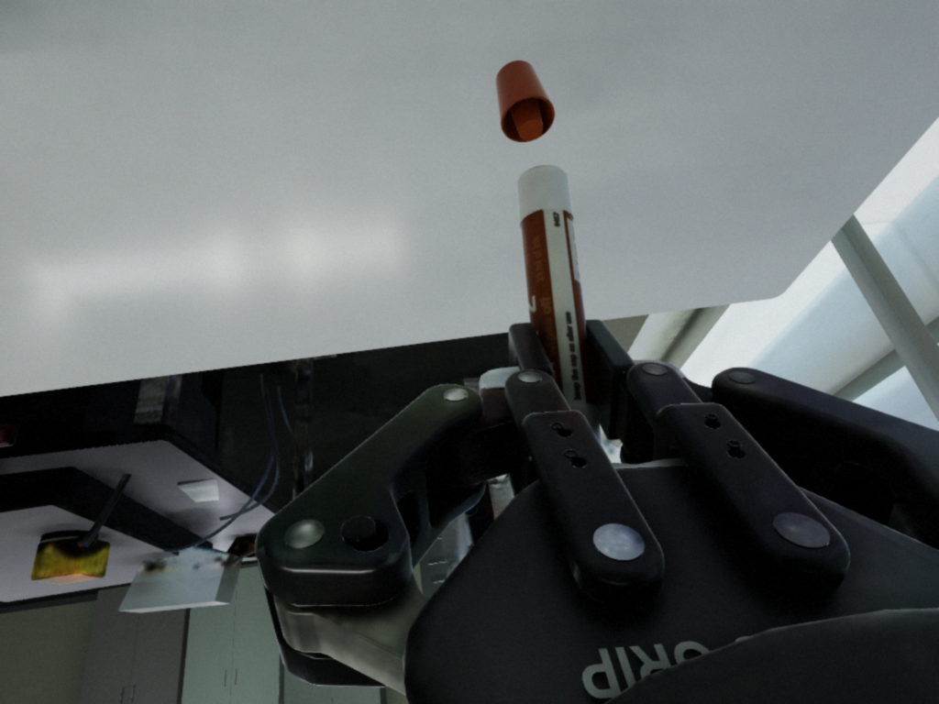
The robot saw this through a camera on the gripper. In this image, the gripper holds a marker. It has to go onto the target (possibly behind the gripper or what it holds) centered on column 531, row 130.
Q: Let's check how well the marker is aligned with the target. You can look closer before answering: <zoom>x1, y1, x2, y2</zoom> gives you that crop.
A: <zoom>450, 80, 620, 250</zoom>
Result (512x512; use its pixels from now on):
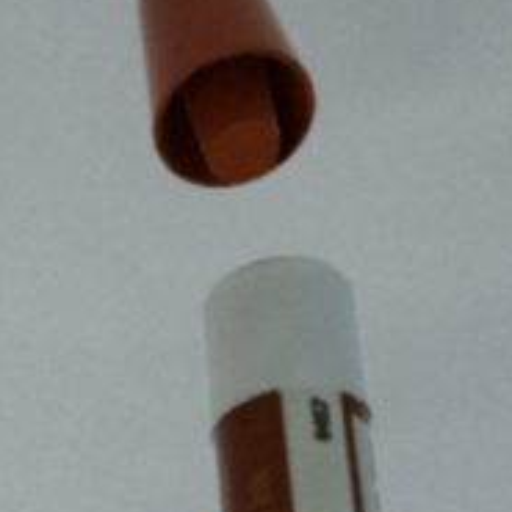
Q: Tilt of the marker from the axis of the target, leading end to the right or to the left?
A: right
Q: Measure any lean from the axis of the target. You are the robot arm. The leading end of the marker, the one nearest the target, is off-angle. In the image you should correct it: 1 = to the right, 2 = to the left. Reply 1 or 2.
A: 2
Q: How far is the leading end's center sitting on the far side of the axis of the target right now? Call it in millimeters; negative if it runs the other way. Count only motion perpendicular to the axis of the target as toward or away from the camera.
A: +7.8
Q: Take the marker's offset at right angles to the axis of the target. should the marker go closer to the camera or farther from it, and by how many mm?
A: closer to the camera, 7.8 mm
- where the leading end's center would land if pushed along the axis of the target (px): (248, 208)
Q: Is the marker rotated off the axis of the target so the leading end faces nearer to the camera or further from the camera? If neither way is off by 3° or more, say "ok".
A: nearer
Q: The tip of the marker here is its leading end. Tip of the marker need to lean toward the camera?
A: No
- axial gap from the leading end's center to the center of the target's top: 15.8 mm
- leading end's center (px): (276, 303)
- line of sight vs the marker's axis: 54°
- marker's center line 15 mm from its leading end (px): (289, 416)
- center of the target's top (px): (244, 153)
